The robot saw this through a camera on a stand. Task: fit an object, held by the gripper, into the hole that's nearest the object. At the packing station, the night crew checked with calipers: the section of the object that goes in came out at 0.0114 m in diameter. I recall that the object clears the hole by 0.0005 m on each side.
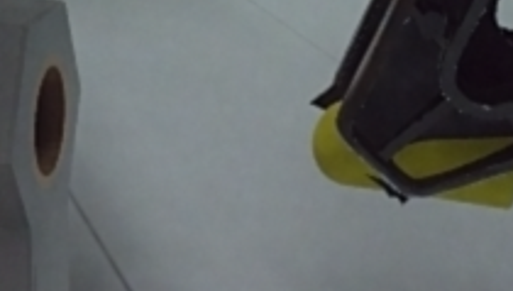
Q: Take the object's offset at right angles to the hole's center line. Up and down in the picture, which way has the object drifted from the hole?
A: Up
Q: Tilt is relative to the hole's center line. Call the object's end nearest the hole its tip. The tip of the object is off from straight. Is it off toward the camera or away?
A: away
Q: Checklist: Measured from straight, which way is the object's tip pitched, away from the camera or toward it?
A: The tip is pitched 6° away from the camera.
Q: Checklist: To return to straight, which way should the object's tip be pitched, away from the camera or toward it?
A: The tip should be pitched 6° toward the camera.
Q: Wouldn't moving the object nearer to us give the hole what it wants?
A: Yes
